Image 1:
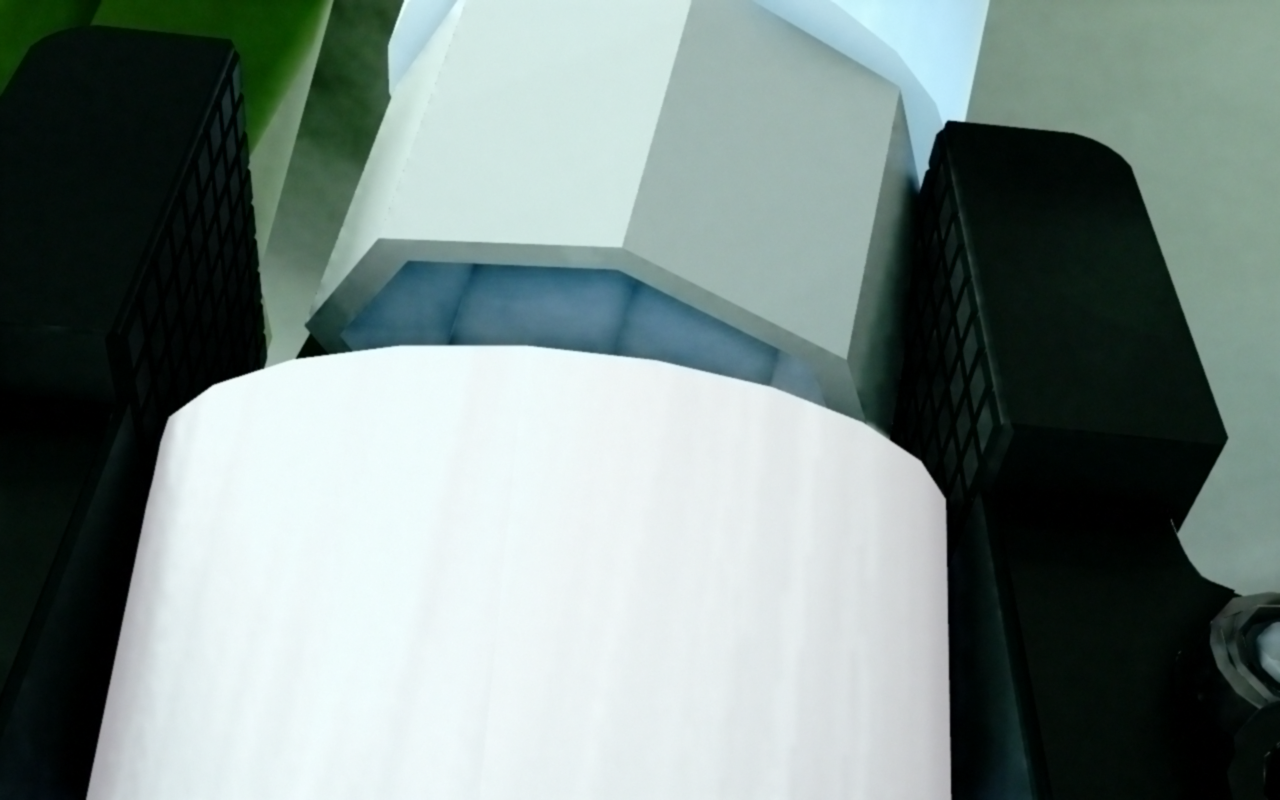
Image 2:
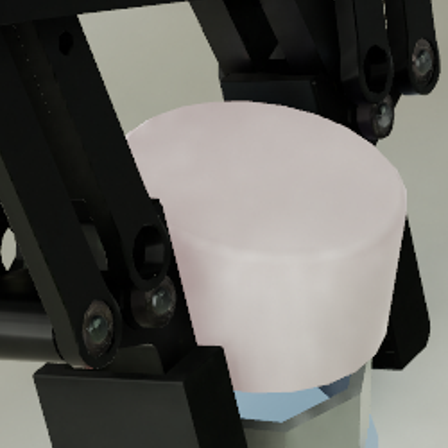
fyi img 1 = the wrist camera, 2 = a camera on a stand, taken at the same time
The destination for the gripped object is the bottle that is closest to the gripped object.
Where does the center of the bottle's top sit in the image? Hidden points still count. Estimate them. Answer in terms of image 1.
(594, 401)
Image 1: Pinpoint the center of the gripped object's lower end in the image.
(554, 510)
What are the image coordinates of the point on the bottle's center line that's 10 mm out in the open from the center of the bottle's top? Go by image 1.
(531, 626)
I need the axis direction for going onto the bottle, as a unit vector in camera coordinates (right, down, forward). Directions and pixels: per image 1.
[0.23, -0.87, 0.44]
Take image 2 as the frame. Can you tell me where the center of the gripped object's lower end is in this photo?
(242, 305)
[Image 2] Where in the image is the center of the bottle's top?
(256, 351)
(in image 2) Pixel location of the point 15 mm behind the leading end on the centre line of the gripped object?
(259, 182)
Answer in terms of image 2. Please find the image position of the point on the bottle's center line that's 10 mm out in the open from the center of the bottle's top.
(256, 277)
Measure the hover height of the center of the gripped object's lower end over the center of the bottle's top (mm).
5.7 mm
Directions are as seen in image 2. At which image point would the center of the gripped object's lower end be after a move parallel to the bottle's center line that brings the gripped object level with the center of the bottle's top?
(242, 347)
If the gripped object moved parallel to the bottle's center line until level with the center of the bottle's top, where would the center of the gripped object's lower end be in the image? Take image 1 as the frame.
(590, 382)
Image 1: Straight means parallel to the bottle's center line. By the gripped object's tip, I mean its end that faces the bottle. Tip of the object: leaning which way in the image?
Left
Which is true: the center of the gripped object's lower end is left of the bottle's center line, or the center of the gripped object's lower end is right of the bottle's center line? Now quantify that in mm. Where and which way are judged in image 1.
Left, 0.4 mm
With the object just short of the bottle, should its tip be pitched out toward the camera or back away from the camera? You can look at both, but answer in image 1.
Back away from the camera
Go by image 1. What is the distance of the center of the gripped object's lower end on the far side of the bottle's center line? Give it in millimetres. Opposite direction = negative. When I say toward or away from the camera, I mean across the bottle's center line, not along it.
-1.6
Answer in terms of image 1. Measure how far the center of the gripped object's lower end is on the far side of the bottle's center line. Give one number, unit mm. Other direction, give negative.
-1.6
